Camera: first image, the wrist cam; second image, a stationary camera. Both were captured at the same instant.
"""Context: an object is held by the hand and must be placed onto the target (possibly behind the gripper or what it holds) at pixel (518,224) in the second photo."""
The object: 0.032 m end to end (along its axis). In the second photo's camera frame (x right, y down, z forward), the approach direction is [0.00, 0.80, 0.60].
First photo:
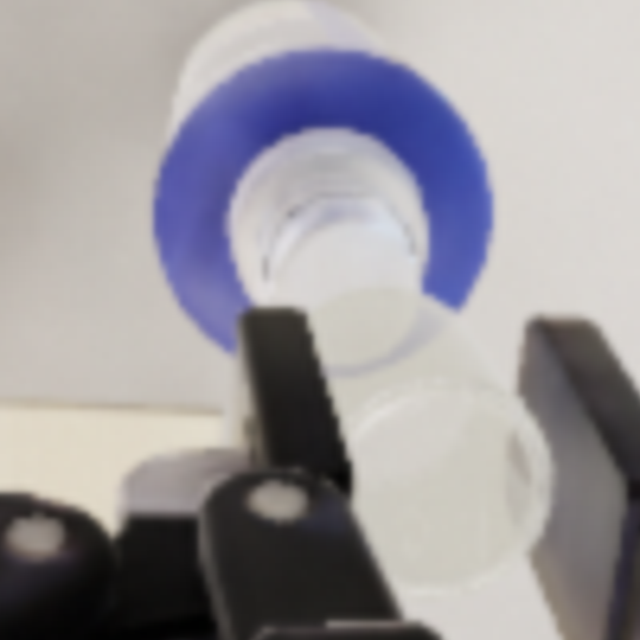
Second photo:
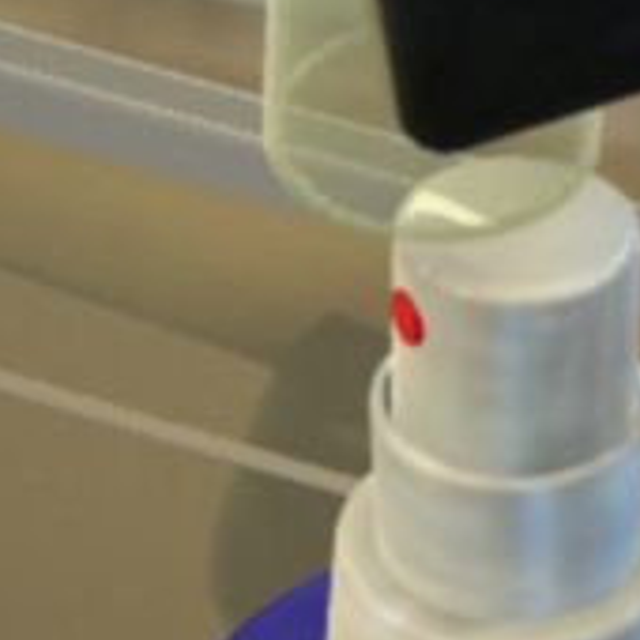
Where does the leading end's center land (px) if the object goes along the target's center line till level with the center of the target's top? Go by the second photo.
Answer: (431, 269)
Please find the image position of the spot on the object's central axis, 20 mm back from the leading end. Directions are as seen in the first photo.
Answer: (412, 448)
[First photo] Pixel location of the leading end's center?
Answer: (379, 389)
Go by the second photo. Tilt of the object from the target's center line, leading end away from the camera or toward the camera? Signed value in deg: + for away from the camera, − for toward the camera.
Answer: 4
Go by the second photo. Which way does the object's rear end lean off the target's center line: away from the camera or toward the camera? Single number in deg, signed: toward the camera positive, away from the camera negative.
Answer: 4
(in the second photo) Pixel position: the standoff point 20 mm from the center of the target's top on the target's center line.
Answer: (521, 4)
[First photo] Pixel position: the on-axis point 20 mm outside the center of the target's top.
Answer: (362, 339)
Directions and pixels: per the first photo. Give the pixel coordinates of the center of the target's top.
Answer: (347, 295)
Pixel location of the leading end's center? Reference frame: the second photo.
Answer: (431, 133)
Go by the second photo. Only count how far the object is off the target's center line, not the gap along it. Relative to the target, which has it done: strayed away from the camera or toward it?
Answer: toward
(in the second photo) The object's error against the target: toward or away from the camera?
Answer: Toward
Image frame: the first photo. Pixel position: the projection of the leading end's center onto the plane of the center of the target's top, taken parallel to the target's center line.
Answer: (368, 358)
